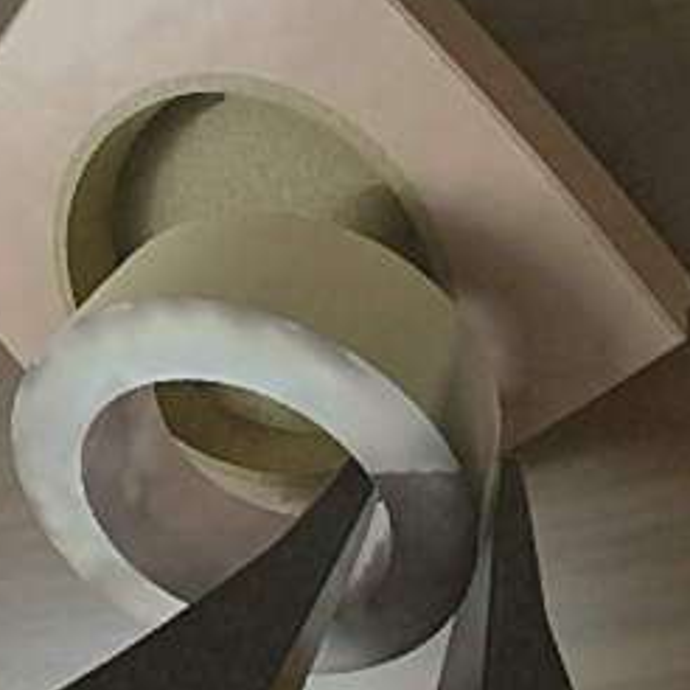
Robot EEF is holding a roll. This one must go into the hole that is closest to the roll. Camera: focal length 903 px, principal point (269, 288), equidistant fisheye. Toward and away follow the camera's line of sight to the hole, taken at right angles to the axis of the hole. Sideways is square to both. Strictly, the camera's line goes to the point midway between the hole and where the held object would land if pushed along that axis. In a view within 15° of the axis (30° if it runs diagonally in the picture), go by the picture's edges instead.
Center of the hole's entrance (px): (235, 298)
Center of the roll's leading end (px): (284, 409)
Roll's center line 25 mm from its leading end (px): (231, 510)
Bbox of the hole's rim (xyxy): [66, 92, 437, 474]
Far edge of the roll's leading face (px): (177, 508)
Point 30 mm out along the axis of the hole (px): (145, 377)
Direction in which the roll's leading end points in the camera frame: [0.31, -0.47, 0.83]
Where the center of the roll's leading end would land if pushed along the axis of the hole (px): (318, 368)
